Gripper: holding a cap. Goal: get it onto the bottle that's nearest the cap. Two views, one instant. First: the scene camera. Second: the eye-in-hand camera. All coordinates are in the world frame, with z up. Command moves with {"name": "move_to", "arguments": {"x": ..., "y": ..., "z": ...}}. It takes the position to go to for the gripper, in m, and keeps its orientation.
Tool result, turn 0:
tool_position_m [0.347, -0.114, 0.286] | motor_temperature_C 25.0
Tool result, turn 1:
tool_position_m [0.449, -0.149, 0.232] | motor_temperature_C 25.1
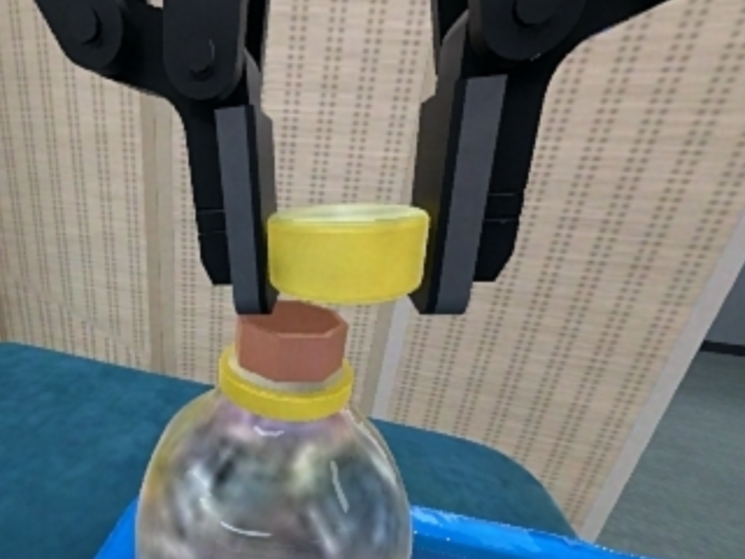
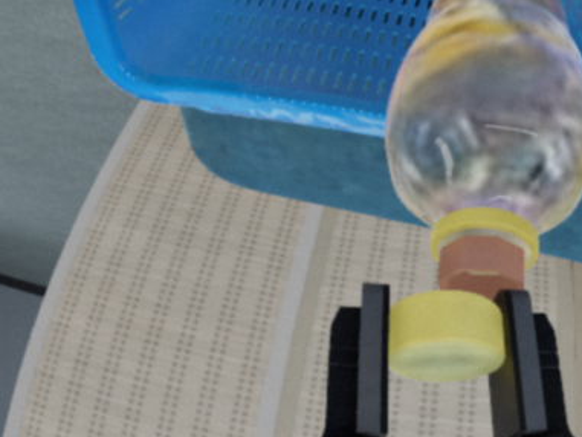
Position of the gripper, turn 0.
[0.347, -0.114, 0.286]
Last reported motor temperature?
25.1 C
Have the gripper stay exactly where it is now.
{"name": "move_to", "arguments": {"x": 0.449, "y": -0.149, "z": 0.232}}
